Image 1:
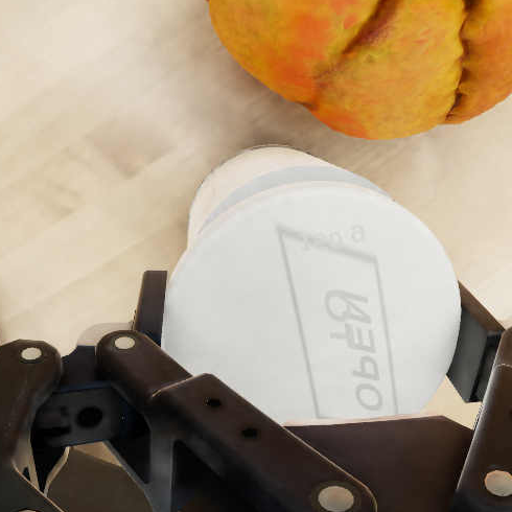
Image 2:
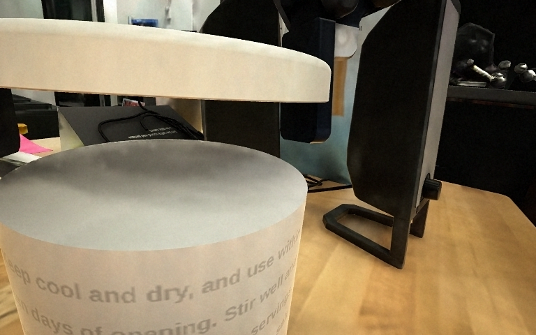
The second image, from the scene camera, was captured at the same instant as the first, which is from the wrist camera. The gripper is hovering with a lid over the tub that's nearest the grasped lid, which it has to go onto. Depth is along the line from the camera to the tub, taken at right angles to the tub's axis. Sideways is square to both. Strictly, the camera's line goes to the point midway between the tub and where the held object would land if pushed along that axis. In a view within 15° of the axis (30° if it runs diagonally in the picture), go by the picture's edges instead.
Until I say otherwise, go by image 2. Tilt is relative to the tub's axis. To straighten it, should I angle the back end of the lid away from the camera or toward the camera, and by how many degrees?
Toward the camera, 2 degrees
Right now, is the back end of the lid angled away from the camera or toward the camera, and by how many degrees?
Away from the camera, 2 degrees
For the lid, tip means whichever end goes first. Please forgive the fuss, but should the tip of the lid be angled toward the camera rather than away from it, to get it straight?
No
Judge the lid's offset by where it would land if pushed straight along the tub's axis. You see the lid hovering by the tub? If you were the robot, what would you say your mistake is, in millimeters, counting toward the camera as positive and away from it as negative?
-4.9 mm
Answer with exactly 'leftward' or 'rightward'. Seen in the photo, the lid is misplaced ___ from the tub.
rightward
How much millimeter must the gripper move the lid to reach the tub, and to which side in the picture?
1.4 mm to the left
